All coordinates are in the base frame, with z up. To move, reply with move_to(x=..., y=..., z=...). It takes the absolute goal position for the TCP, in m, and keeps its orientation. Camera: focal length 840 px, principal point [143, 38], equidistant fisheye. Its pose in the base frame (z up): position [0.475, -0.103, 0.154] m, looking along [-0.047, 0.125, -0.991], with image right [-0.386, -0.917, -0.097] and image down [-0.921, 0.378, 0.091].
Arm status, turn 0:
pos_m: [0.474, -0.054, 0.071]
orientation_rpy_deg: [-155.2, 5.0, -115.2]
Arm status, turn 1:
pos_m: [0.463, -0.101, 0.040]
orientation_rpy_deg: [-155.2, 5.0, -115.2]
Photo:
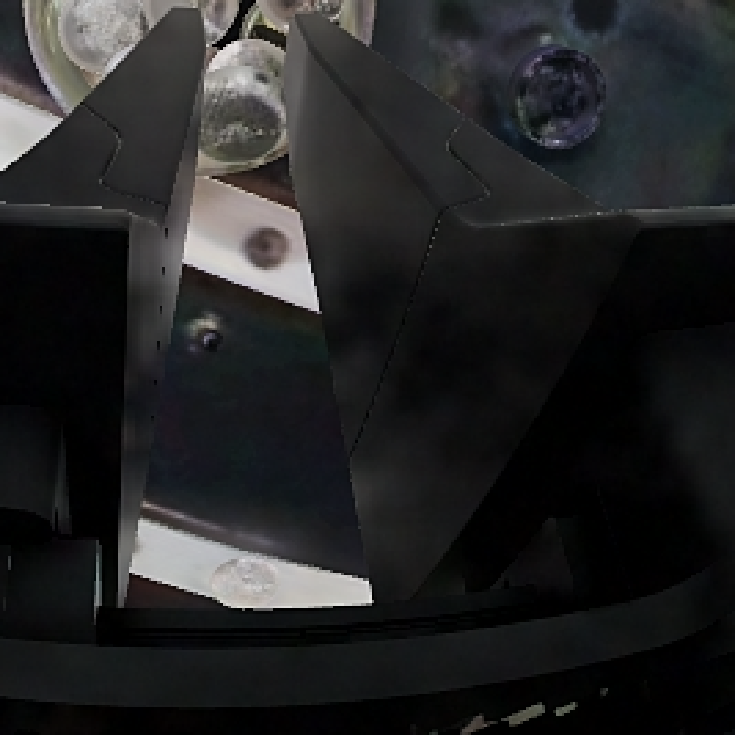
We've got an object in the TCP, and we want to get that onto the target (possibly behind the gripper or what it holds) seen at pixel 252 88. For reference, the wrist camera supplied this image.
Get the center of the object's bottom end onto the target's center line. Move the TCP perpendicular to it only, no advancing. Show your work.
Now at [0.463, -0.101, 0.040]
Move by [-0.001, -0.003, 0.000]
x: 0.463 - 0.001 = 0.462
y: -0.101 - 0.003 = -0.104
z: 0.040 + 0.000 = 0.040
=> move_to(x=0.462, y=-0.104, z=0.040)
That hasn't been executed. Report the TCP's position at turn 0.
[0.474, -0.054, 0.071]
